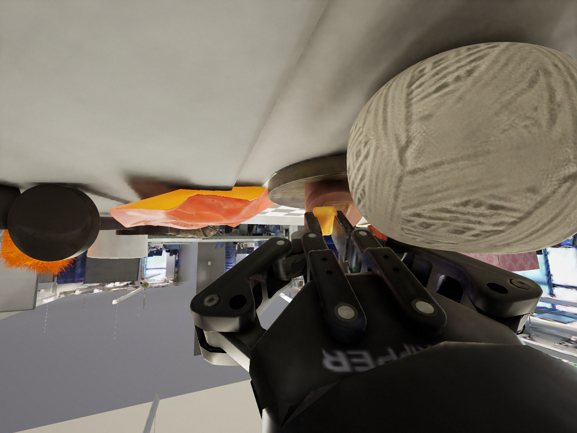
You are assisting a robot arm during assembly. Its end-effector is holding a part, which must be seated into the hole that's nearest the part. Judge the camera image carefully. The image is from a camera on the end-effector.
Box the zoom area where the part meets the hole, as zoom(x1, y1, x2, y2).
zoom(280, 150, 380, 250)
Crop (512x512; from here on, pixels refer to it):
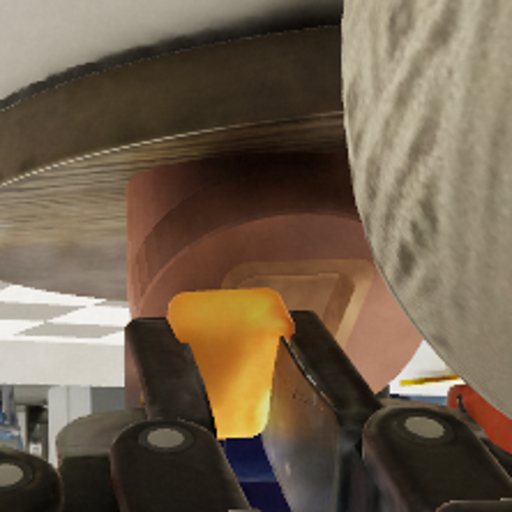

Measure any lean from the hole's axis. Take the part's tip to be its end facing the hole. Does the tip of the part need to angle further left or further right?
Further right

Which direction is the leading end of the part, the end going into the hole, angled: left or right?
left

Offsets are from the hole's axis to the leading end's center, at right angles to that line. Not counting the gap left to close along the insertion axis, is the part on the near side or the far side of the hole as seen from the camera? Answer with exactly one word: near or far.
near

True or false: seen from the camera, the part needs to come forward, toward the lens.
False

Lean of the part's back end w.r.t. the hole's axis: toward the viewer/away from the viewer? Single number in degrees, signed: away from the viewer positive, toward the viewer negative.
-6
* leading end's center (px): (213, 341)
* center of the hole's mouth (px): (281, 331)
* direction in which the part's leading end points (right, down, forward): [-0.04, -0.60, 0.80]
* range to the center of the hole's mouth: 18.4 cm
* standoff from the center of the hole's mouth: 9 mm
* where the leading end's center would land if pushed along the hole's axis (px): (206, 300)
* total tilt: 7°
